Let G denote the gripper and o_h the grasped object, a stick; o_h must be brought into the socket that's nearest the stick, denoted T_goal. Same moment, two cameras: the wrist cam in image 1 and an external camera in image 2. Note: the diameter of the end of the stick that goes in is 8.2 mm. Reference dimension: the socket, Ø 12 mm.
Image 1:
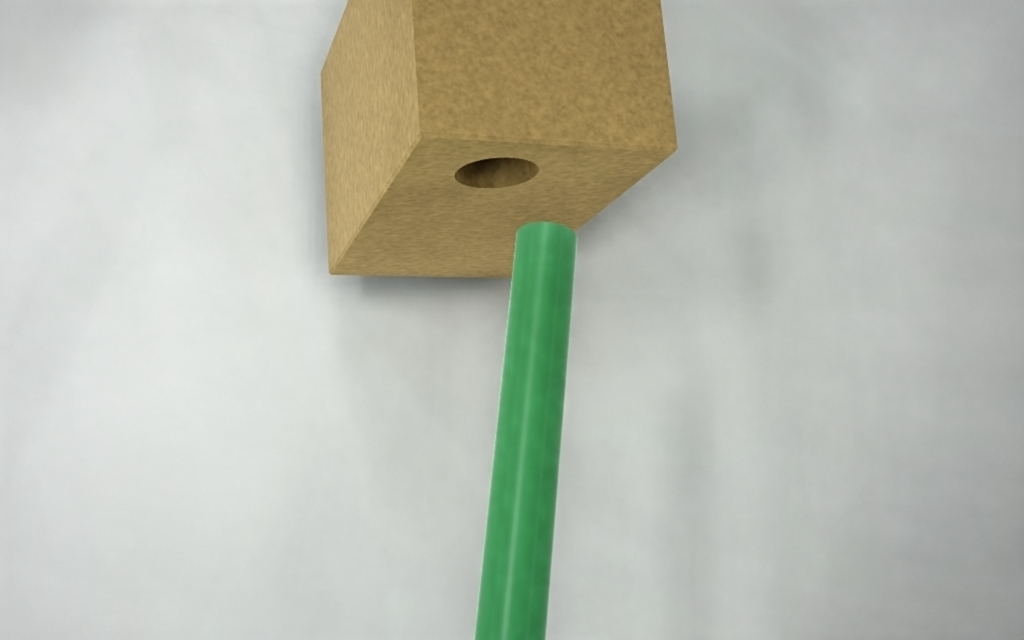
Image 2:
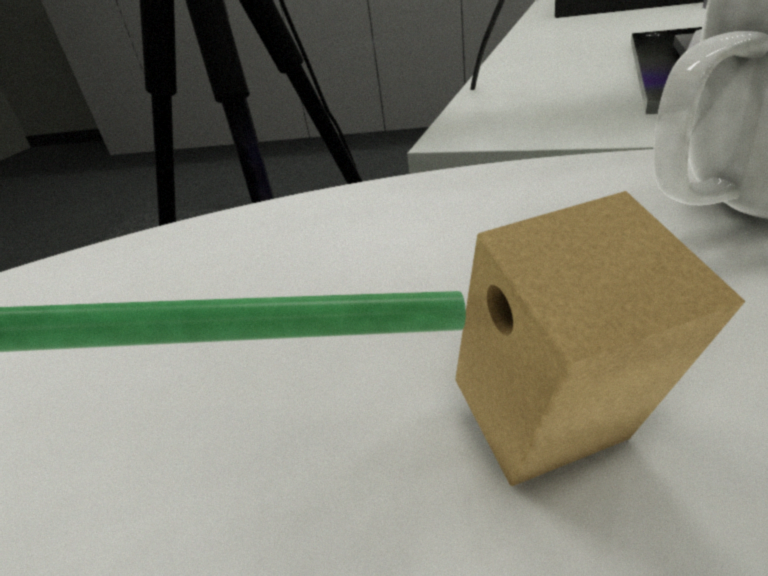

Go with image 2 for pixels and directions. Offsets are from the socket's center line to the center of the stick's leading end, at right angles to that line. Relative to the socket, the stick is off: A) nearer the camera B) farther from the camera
A
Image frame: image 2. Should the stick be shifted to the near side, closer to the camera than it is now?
No
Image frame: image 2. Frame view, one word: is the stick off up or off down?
up
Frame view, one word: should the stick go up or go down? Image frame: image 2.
down
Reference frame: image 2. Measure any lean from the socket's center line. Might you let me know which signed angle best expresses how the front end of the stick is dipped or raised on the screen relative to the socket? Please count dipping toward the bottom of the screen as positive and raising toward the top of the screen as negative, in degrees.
+15°
